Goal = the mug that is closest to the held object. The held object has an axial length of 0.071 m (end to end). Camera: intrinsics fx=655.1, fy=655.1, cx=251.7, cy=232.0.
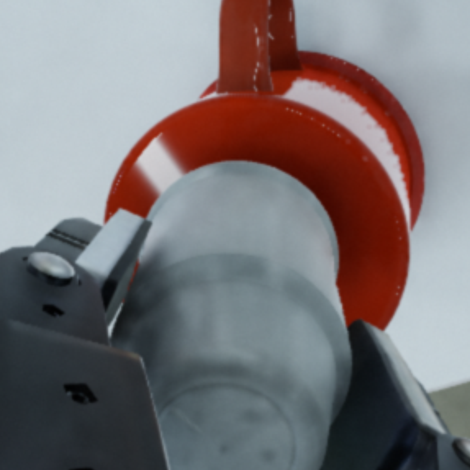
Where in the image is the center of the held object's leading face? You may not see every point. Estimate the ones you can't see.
(239,255)

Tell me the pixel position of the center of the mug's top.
(245,255)

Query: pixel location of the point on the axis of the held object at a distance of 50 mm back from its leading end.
(227,364)

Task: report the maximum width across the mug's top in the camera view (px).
307 px

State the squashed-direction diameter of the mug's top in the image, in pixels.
279 px

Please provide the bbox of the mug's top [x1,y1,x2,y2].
[103, 100, 402, 389]

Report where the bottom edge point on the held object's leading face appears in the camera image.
(239,343)

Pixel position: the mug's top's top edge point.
(244,99)

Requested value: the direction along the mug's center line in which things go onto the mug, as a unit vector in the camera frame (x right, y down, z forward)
[0.22, -0.32, 0.92]

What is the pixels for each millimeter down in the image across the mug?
3.7

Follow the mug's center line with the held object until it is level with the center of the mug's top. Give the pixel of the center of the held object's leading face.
(249,240)

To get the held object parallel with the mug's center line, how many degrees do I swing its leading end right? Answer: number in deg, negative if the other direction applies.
11.7

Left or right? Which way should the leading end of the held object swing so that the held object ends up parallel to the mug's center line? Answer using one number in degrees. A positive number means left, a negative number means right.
-11.7

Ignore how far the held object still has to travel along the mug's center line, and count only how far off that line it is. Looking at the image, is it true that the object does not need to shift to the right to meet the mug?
Yes

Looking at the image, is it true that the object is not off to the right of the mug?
No

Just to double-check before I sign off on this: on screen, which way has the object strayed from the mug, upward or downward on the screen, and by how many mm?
Upward, 4.3 mm

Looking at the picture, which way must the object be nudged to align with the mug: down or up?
Down

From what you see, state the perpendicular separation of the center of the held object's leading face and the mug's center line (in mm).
4.4 mm
